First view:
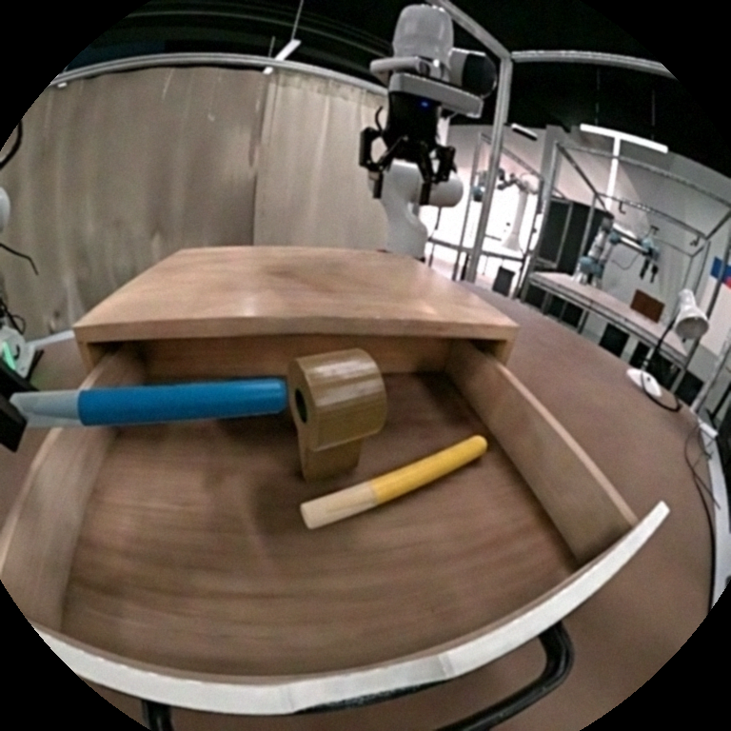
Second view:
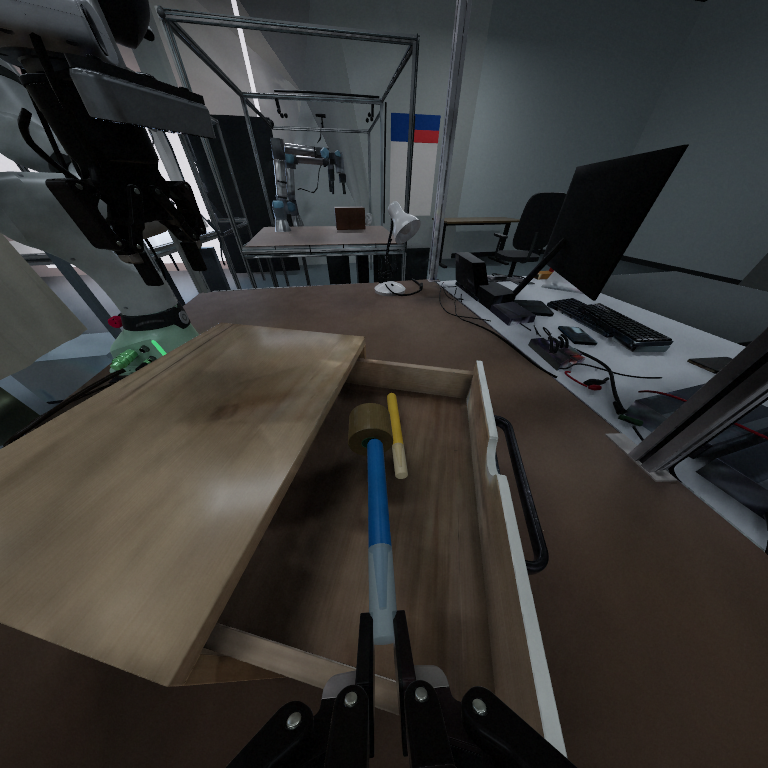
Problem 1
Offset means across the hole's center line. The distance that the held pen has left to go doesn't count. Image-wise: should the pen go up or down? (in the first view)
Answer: Down
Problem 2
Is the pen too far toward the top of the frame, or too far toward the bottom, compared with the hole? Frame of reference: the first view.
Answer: Too far toward the top
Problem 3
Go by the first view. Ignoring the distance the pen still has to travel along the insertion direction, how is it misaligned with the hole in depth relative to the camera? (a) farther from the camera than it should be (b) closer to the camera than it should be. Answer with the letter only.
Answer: b
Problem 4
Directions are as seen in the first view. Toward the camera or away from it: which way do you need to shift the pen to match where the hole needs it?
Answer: Away
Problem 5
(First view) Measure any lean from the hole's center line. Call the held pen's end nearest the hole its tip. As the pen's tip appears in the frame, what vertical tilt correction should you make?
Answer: Tip tilted up
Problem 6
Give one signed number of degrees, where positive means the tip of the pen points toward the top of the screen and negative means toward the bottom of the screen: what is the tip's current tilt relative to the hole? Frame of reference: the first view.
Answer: -6
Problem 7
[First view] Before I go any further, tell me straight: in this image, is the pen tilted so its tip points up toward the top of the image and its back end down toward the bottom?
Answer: No
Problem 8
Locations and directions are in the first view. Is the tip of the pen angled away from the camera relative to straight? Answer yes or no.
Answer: yes
